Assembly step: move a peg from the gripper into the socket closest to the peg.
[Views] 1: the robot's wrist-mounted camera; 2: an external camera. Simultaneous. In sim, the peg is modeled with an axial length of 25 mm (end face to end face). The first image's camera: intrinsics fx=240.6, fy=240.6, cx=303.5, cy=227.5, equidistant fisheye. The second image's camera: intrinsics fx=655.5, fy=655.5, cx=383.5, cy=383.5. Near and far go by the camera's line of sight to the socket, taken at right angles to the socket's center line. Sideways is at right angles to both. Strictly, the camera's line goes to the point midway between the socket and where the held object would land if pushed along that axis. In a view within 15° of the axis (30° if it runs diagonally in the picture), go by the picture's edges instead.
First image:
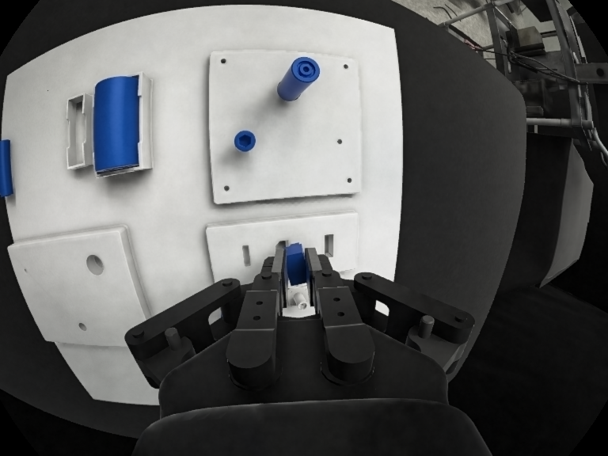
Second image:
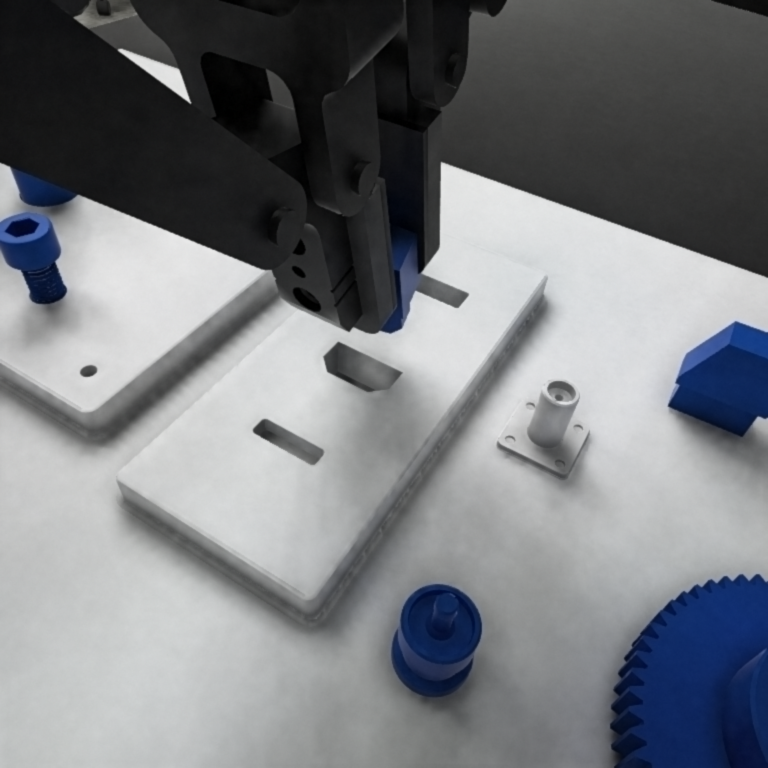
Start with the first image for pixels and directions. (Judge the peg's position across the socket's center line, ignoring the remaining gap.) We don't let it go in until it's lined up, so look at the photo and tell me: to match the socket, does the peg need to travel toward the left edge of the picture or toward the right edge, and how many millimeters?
Toward the left edge, 7.9 mm
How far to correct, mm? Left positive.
7.9 mm
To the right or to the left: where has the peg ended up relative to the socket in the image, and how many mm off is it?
To the right, 7.9 mm
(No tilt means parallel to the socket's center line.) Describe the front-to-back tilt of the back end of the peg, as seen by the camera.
Leaning toward the camera
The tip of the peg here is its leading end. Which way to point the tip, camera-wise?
Toward the camera.
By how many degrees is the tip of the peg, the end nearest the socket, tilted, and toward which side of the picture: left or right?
12° to the right
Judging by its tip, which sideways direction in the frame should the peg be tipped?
Left
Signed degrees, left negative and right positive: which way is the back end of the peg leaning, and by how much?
-12°
